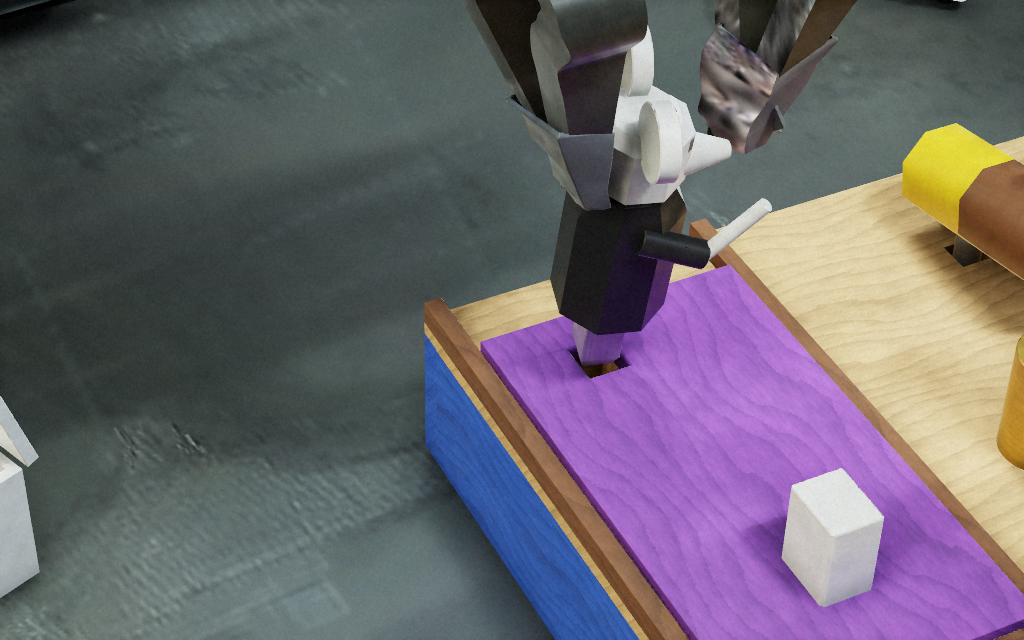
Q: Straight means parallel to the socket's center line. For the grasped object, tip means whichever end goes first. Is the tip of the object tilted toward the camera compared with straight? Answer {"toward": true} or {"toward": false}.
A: {"toward": false}
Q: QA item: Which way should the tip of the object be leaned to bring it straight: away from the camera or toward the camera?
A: The tip should be leaned 10° toward the camera.
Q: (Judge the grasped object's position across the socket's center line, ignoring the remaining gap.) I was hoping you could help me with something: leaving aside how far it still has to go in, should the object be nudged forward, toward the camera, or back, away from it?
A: back
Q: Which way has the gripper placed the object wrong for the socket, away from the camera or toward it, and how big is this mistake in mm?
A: Toward the camera, 1.0 mm.
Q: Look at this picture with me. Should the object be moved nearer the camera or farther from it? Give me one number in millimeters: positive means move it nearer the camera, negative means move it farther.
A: -1.0 mm
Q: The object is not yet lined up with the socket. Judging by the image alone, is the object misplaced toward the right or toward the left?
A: Toward the left
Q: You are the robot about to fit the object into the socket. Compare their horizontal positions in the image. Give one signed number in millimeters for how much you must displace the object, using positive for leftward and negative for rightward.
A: -1.4 mm
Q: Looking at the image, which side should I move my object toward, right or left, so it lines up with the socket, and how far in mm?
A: Right, 1.4 mm
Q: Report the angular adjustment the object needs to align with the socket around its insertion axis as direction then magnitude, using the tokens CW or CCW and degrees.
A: CCW 14
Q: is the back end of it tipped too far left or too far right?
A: right
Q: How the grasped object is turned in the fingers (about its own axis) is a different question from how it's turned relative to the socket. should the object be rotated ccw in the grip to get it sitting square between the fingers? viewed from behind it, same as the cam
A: yes
